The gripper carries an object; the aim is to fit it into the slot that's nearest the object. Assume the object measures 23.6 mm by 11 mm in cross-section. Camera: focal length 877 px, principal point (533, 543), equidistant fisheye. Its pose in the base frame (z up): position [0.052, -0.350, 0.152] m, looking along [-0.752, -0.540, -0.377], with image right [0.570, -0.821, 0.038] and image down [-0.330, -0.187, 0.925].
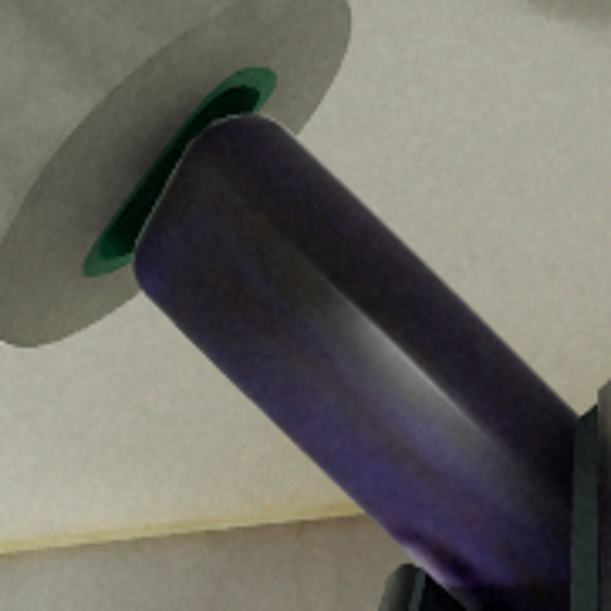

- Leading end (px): (179, 182)
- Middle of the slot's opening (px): (177, 174)
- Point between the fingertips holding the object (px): (571, 545)
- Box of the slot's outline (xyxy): [98, 85, 260, 259]
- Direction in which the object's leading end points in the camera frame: [-0.70, -0.69, -0.20]
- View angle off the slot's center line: 69°
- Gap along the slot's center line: 2.2 mm
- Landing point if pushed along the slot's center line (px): (165, 168)

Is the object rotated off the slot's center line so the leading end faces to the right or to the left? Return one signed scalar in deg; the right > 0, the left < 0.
-1

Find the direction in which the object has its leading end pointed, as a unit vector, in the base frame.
[-0.02, 0.81, -0.59]

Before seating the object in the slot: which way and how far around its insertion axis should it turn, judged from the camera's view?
clockwise 18°

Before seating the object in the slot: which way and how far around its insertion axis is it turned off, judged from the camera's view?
counterclockwise 18°

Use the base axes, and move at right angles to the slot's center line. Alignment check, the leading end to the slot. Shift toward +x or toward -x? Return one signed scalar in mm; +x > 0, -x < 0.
-2.6

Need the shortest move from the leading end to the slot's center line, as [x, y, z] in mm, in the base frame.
[-2.6, -1.6, -2.2]

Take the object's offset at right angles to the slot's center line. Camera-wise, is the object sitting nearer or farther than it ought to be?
nearer

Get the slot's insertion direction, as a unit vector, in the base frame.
[0.00, 0.81, -0.58]

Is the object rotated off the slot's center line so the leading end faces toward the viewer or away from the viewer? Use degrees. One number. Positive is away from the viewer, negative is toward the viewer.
1

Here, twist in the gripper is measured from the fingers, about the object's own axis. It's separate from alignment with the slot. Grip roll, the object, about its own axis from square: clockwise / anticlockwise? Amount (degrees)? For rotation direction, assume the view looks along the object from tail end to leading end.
10° anticlockwise
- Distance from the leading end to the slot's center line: 3.8 mm
